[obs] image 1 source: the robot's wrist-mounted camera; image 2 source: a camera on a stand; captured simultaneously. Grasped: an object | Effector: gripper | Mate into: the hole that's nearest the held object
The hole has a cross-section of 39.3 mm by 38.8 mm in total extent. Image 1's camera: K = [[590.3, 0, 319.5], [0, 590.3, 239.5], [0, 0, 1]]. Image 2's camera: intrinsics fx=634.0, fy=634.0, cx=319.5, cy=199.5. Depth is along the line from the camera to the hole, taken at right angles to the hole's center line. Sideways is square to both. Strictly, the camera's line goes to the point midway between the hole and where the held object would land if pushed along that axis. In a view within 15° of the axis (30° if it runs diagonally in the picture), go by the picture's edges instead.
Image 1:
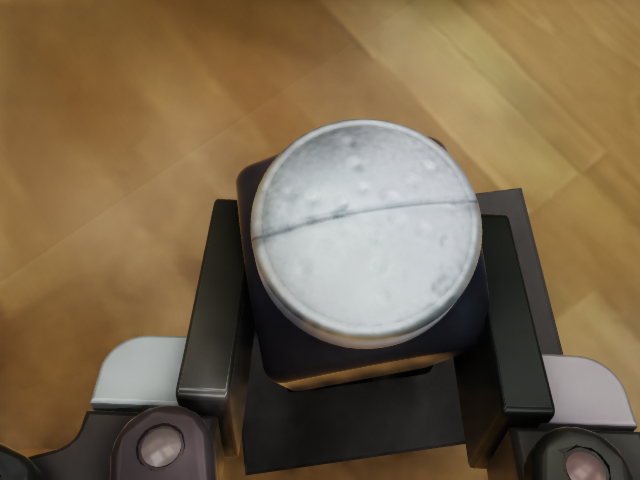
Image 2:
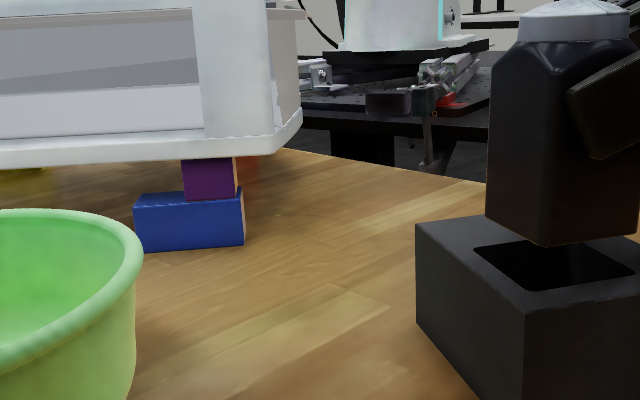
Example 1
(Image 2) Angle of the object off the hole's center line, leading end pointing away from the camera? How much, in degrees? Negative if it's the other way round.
-1

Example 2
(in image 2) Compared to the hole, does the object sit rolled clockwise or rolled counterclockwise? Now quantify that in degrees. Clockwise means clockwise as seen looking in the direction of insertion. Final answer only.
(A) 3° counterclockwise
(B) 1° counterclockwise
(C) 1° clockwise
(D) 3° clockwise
A

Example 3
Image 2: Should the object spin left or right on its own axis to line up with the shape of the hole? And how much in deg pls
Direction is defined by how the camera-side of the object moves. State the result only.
left, 3°

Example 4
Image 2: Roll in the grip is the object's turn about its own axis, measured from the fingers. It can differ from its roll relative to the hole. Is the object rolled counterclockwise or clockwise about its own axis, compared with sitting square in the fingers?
counterclockwise

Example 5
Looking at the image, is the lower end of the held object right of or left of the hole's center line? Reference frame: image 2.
right

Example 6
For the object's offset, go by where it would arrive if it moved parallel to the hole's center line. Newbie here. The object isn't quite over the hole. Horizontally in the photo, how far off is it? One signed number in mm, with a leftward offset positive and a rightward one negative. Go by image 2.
-1.7 mm
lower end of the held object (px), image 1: (347, 305)
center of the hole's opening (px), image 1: (347, 308)
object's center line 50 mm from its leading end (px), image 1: (366, 253)
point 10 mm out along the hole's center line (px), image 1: (349, 300)
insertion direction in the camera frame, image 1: [0.00, 0.29, 0.96]
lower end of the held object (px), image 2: (556, 224)
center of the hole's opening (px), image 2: (549, 260)
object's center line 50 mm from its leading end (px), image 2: (566, 70)
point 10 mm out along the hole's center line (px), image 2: (551, 232)
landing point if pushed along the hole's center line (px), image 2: (554, 260)
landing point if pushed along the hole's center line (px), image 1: (345, 314)

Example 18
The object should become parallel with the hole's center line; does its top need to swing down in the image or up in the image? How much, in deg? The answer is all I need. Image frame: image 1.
up, 1°
